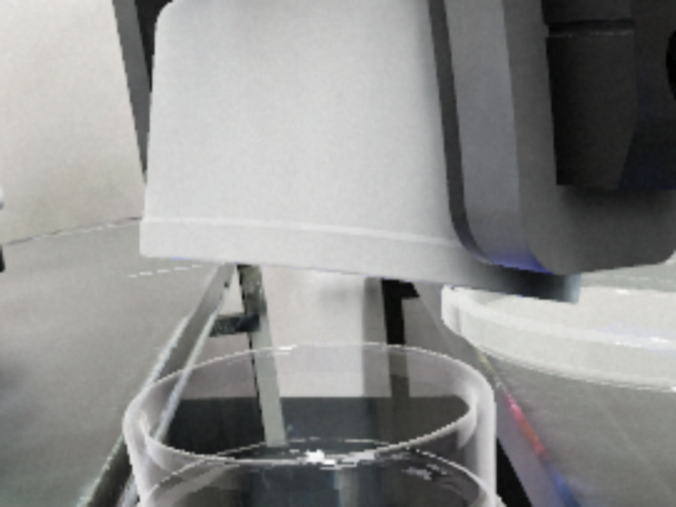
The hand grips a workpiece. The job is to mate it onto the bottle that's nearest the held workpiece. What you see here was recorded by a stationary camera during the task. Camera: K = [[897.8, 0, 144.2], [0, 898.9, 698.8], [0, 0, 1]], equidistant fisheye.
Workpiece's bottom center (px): (359, 270)
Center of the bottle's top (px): (306, 388)
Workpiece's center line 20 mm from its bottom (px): (372, 65)
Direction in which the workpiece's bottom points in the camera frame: [-0.03, 0.87, 0.49]
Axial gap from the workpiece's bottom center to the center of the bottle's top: 8.8 mm
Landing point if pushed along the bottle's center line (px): (369, 358)

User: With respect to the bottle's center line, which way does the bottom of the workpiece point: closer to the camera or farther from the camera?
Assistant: Closer

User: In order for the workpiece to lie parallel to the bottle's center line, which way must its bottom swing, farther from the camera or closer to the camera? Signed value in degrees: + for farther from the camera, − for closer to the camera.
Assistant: 9

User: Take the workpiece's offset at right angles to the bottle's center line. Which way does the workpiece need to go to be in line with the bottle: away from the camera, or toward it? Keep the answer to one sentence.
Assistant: It needs to go toward the camera.

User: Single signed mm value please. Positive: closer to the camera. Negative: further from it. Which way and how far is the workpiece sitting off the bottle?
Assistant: -8.1

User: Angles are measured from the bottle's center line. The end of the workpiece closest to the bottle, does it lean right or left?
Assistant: It leans left.

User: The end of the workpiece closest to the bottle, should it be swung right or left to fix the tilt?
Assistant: It should be swung right.
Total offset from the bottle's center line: 10.1 mm
